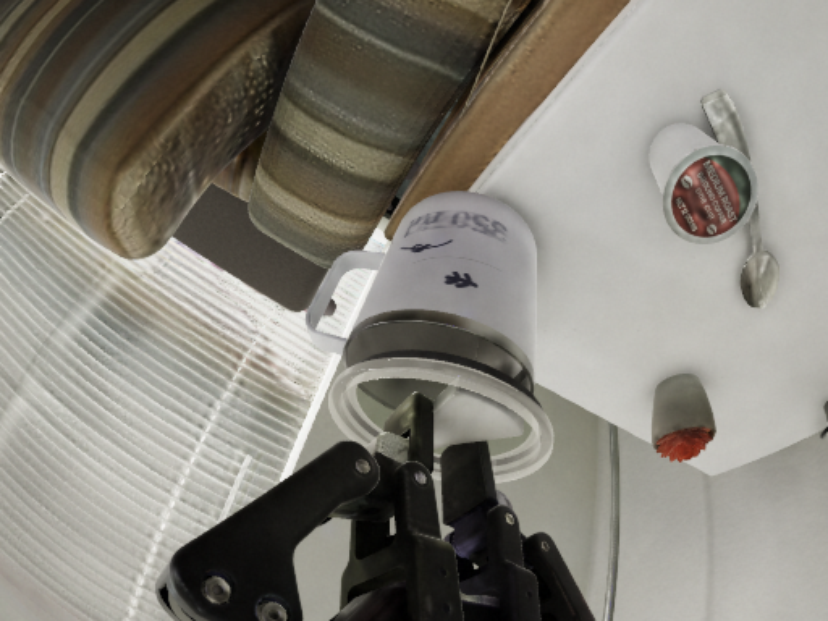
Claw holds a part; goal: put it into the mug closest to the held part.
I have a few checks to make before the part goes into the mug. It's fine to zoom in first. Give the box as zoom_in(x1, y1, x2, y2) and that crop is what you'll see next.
zoom_in(230, 190, 630, 590)
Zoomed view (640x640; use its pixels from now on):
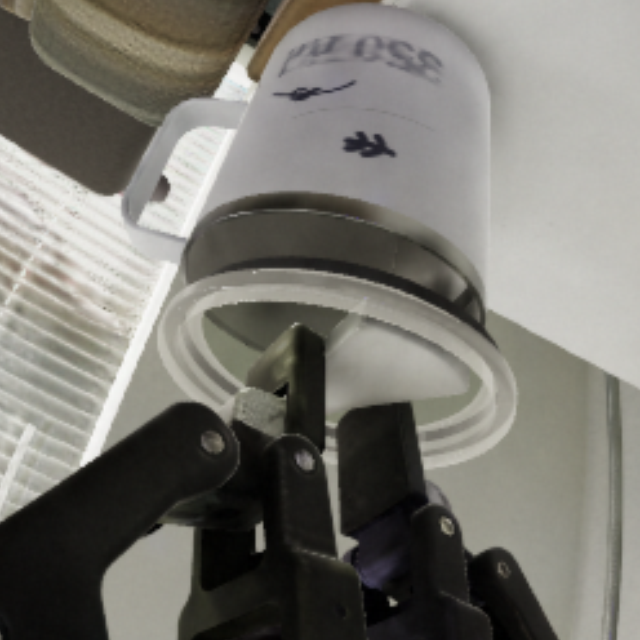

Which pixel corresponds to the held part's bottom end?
(338, 364)

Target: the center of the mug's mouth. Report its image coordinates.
(328, 312)

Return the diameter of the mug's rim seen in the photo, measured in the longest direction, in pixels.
302

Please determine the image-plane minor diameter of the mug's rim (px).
152

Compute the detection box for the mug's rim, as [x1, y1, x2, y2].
[185, 214, 479, 377]

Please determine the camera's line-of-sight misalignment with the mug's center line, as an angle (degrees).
61

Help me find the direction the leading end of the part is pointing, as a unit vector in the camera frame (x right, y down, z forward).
[0.27, -0.67, 0.69]

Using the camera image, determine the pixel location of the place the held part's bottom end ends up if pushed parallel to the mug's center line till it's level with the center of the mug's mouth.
(352, 303)

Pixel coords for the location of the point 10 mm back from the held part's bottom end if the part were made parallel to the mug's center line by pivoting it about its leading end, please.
(329, 399)

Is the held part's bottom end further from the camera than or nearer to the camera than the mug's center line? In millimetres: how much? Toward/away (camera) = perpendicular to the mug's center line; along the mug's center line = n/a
7.8 mm nearer

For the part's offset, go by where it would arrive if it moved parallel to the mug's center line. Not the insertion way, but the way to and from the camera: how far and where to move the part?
7.8 mm farther from the camera

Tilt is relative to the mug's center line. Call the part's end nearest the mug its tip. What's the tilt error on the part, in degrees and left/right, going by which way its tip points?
2° right

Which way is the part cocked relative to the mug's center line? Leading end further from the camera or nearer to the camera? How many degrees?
5° further

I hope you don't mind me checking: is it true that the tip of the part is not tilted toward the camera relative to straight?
Yes
